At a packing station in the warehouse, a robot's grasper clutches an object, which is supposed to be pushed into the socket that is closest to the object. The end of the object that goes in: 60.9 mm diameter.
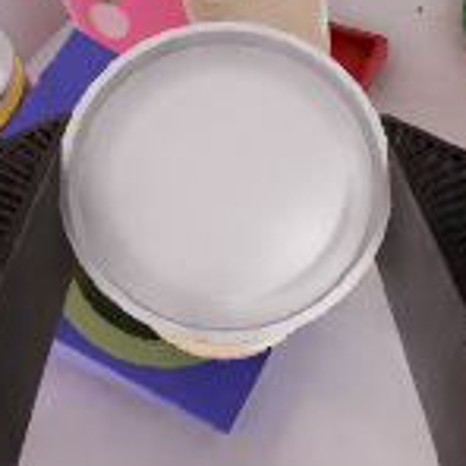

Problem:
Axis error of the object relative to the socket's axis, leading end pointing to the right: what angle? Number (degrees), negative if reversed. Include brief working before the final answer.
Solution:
Leading end at (225, 260)
50 mm back along its center line: (226, 224)
If it were straight, that would be at (258, 240)
The difference has a component of 32.1 px to the left
At about 4.02 px/mm, that's 32.1 / 4.02 = 8.0 mm
Its tail end leans asin(8.0 / 50) = 9° that way, so its leading end points to the right
Final answer: 9

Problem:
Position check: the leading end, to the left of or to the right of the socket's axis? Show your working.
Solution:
Leading end at (225, 260), socket at (171, 239)
Gap along the axis ≈ 5.9 mm
Pushed straight in, it lands at (222, 262)
Its miss has a component of 51.0 px to the right
Scale that way ≈ 3.1 px/mm
Offset = 51.0 / 3.1 = 16.5 mm
Final answer: Right

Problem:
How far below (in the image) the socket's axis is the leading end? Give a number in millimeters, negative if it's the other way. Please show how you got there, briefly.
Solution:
Leading end at (225, 260), socket at (171, 239)
Gap along the axis ≈ 5.9 mm
Pushed straight in, it lands at (222, 262)
Its miss has a component of 21.8 px toward the bottom of the picture
Scale that way ≈ 3.1 px/mm
Offset = 21.8 / 3.1 = 7.0 mm
Final answer: 7.0
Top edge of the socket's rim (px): (174, 141)
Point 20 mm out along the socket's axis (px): (177, 230)
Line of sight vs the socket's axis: 9 degrees
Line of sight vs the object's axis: 10 degrees
